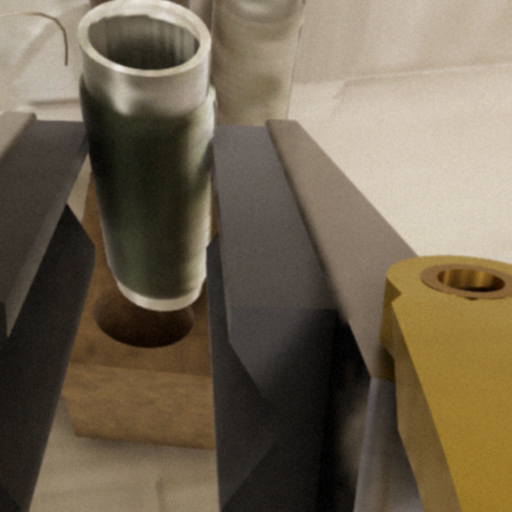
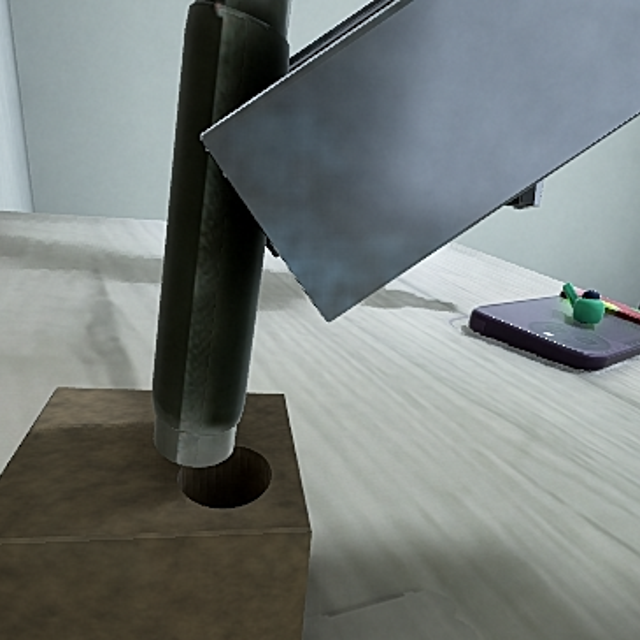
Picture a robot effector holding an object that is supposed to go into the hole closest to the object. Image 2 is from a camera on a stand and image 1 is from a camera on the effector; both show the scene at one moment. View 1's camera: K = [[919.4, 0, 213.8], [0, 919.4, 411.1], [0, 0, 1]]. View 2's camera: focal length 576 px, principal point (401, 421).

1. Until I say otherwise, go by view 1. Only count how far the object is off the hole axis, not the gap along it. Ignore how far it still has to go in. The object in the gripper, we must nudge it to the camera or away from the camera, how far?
To the camera, 4.1 mm.
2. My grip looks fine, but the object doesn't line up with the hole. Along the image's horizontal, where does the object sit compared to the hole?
To the right of it.
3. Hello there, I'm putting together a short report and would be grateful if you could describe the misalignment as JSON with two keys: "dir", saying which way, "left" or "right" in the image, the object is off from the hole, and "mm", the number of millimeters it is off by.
{"dir": "right", "mm": 3.2}
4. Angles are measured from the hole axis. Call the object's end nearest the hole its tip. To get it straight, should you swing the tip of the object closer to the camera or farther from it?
closer
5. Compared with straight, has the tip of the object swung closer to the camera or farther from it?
farther
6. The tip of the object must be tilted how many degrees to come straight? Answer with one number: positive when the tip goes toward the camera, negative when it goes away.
+6°
